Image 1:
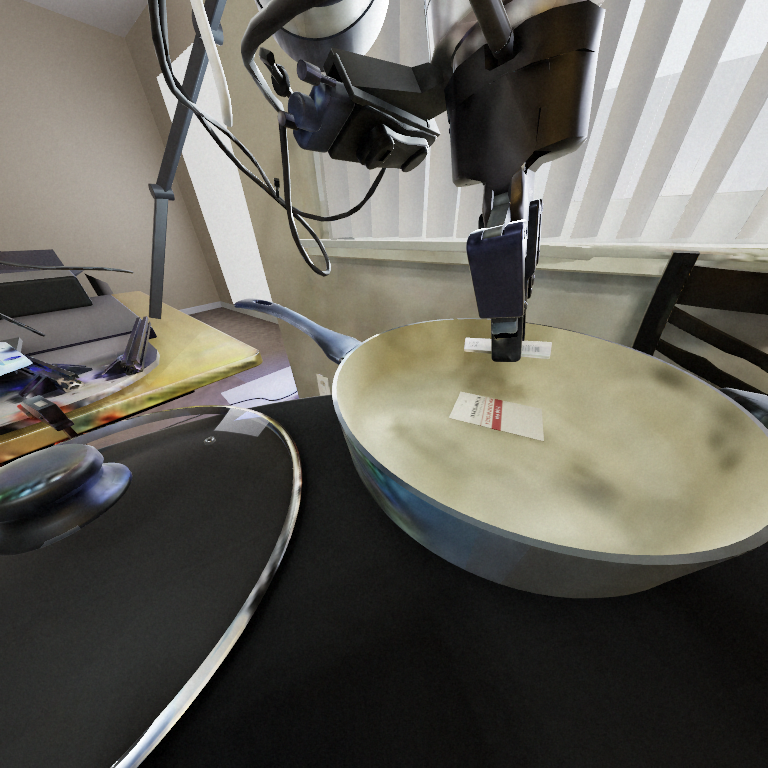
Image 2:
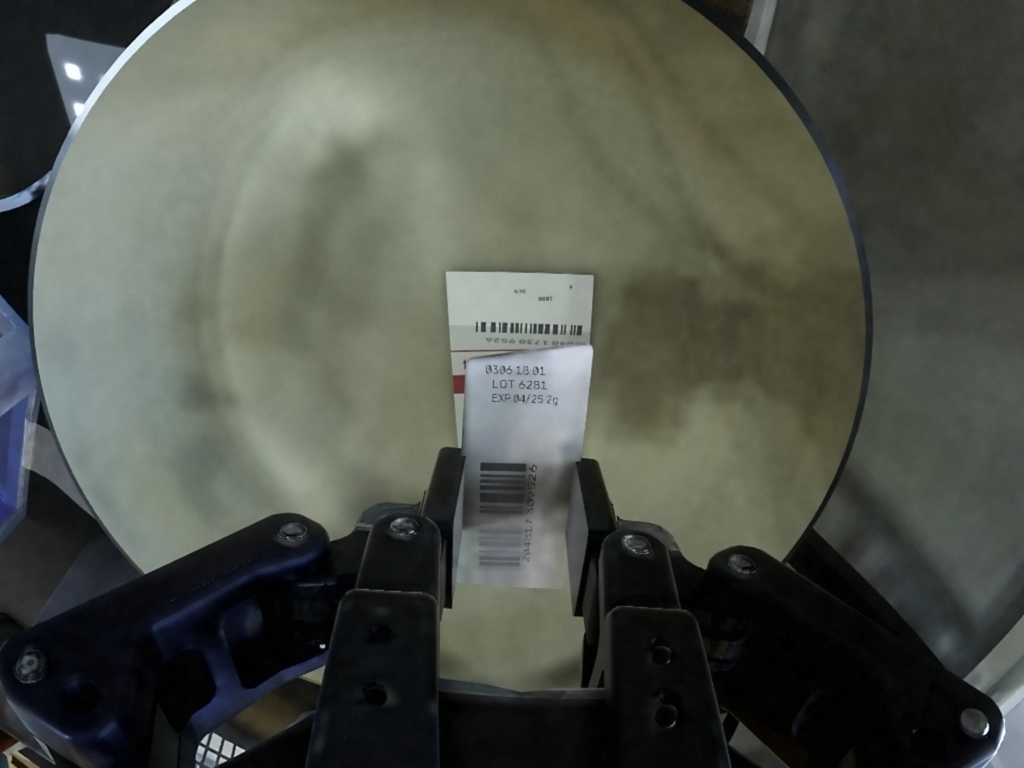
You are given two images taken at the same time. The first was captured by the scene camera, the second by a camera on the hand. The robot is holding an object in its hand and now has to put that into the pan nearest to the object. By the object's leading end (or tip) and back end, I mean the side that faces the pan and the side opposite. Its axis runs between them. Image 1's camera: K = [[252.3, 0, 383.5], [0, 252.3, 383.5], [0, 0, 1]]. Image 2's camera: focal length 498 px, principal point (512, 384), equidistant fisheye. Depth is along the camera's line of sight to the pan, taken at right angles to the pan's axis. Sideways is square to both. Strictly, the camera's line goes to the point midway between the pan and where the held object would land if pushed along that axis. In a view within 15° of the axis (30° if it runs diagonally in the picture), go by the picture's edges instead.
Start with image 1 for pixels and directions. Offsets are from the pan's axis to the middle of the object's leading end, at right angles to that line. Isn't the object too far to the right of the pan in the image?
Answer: No
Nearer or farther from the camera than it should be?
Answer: farther
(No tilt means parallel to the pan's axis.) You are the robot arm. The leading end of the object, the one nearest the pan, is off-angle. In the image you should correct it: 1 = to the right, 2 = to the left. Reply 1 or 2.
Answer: 2
